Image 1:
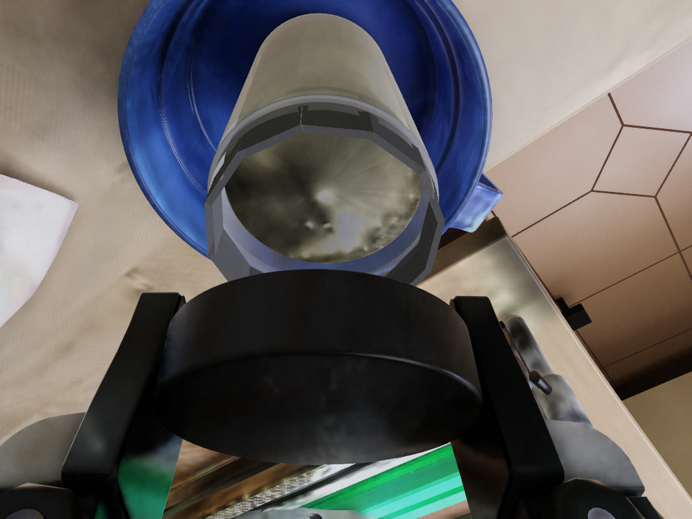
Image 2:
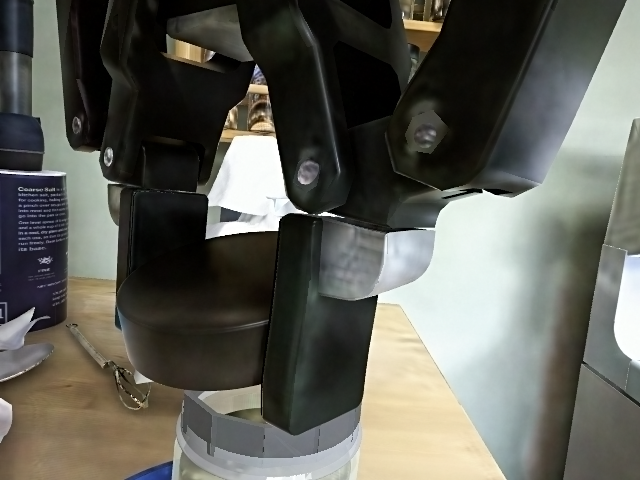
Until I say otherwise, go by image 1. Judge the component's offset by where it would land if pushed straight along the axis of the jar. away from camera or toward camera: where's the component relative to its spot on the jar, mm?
away from camera, 11.9 mm
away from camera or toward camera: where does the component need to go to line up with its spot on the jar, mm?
toward camera, 11.9 mm
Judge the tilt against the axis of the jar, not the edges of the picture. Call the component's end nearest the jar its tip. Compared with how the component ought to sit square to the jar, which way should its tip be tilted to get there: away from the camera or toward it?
Away from the camera
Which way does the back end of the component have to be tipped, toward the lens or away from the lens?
Toward the lens
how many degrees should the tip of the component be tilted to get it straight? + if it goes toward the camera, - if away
-15°
